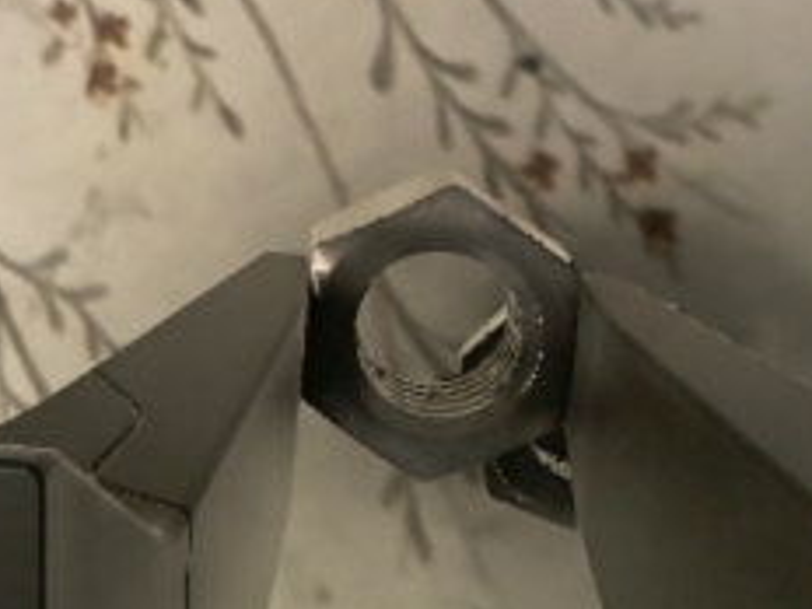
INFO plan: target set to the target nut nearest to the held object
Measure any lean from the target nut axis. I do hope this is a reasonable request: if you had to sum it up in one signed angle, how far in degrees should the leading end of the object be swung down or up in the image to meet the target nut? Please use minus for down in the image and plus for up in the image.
-11°

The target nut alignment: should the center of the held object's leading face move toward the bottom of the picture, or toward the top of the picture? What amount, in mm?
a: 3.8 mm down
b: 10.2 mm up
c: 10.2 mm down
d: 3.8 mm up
c

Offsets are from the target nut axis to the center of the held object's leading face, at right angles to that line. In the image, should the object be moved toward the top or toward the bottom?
Bottom
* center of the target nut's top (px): [592, 407]
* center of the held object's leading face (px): [428, 301]
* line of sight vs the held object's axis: 16°
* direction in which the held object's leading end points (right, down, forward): [0.02, -0.10, 0.99]

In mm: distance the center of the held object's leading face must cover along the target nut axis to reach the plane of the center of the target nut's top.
Unclear when looking along the axis: probably 1 to 14 mm. A side view would settle it.
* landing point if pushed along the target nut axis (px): [429, 297]
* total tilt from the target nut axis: 13°
